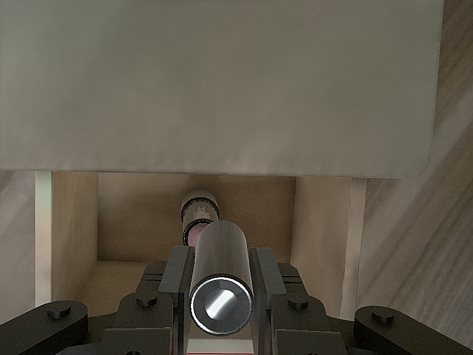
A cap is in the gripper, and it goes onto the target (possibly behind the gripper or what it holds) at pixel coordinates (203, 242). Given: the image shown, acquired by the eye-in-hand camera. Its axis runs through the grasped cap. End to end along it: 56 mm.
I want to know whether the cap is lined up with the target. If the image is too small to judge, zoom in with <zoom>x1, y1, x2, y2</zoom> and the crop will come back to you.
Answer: <zoom>170, 180, 290, 300</zoom>
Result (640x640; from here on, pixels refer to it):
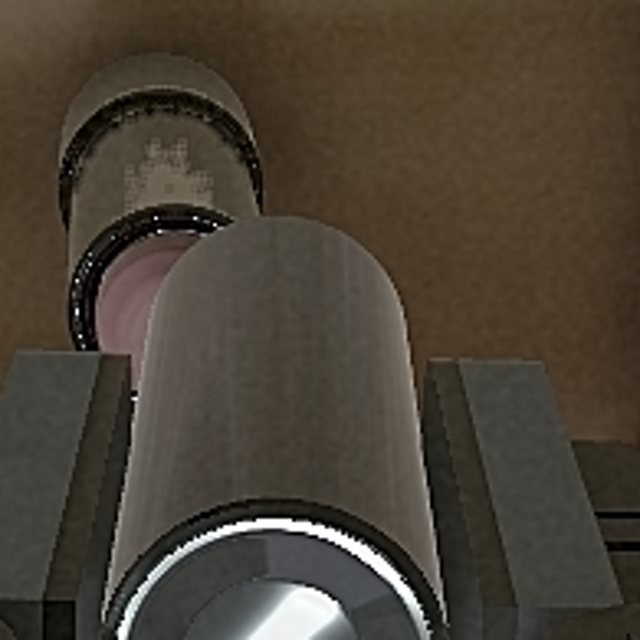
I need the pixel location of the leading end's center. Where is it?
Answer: (276, 340)
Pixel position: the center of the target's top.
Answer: (176, 334)
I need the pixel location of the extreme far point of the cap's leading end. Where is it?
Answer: (296, 462)
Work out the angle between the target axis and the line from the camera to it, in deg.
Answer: 15.0°
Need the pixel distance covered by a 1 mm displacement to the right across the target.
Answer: 13.9
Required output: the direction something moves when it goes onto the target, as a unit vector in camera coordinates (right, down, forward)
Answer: [-0.09, -0.13, 0.99]
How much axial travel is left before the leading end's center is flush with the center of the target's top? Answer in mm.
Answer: Can't tell exactly from nearly end-on: roughly 0 to 7 mm. A look from the side would help.
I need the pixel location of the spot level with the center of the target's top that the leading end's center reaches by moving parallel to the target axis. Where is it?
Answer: (276, 337)
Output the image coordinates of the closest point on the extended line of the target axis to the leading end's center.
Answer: (177, 338)
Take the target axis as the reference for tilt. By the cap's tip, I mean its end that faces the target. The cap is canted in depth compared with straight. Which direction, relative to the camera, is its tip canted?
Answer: Toward the camera
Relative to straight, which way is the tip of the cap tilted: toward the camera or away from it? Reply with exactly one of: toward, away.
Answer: toward
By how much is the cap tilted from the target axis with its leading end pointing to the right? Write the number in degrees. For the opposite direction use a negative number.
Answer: 3.9
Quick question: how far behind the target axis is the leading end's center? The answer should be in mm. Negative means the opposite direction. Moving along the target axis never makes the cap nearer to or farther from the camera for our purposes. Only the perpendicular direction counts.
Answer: 1
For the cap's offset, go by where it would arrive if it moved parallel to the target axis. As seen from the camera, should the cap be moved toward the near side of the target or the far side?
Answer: near
